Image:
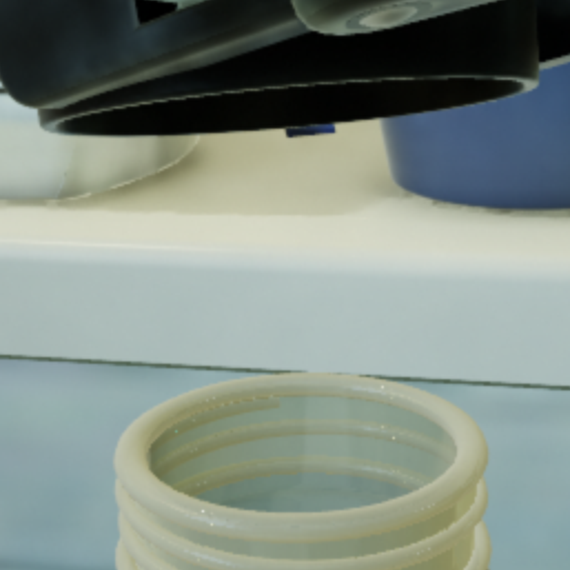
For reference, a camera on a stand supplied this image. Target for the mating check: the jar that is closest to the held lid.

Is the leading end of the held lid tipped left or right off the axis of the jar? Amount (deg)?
4.0 degrees right
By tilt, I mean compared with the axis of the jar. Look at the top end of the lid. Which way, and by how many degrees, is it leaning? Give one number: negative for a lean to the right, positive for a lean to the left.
+4.0°
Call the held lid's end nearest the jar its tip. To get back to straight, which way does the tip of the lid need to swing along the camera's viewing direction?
Away from the camera
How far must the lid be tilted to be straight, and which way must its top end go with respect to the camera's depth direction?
13.5 degrees, top end toward the camera
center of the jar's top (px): (302, 434)
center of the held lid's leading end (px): (293, 111)
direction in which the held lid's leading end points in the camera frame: [0.09, 0.98, 0.20]
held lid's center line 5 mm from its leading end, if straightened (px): (291, 61)
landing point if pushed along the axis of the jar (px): (302, 434)
